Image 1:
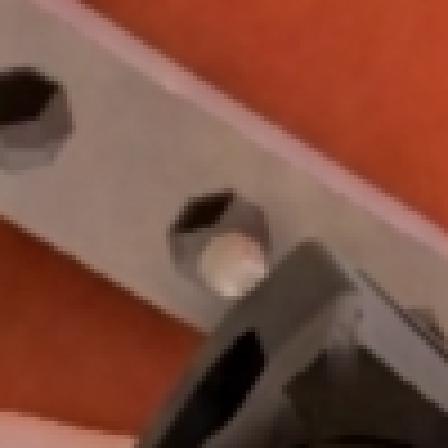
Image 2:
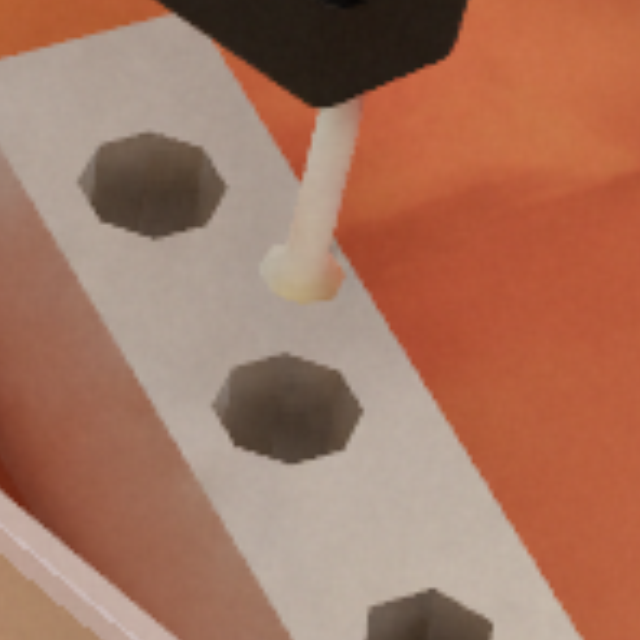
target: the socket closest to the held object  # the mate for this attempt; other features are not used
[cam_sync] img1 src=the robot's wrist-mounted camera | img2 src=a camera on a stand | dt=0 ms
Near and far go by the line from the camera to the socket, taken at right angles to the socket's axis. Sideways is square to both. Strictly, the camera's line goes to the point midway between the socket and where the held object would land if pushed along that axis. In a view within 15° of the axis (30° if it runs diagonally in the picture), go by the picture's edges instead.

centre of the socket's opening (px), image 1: [219, 241]
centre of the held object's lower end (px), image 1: [229, 262]
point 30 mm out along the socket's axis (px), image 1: [269, 322]
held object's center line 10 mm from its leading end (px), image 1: [248, 279]
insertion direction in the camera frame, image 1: [-0.20, -0.05, 0.98]
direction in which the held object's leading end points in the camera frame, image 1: [-0.22, 0.08, 0.97]
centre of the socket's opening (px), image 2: [287, 408]
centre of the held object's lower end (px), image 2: [299, 282]
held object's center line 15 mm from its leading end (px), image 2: [328, 162]
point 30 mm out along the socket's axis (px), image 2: [316, 189]
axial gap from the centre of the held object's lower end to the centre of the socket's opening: 14.6 mm
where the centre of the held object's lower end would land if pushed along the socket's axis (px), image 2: [285, 388]
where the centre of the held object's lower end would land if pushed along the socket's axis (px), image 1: [208, 226]

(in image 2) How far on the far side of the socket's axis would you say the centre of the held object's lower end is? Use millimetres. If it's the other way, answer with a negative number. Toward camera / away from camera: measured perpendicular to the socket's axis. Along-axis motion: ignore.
2.5

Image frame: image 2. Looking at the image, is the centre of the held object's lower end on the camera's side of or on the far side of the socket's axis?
far side

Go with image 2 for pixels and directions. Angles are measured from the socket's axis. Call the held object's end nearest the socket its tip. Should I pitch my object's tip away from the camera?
Yes.

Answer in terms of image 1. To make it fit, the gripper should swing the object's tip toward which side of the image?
Right
